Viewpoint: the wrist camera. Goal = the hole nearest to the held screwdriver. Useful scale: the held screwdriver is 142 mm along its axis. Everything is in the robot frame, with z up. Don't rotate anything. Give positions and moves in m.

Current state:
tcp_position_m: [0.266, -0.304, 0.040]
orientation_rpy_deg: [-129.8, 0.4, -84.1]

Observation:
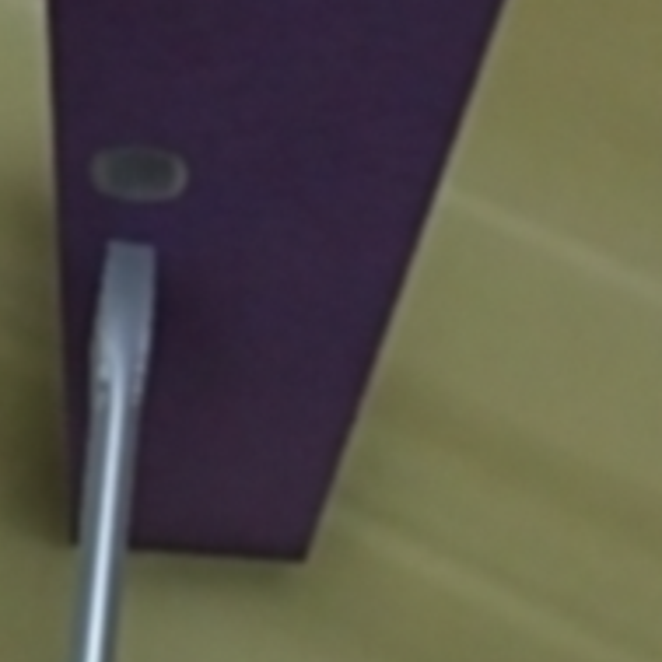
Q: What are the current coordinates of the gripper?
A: [0.266, -0.304, 0.040]
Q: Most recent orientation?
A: [-129.8, 0.4, -84.1]
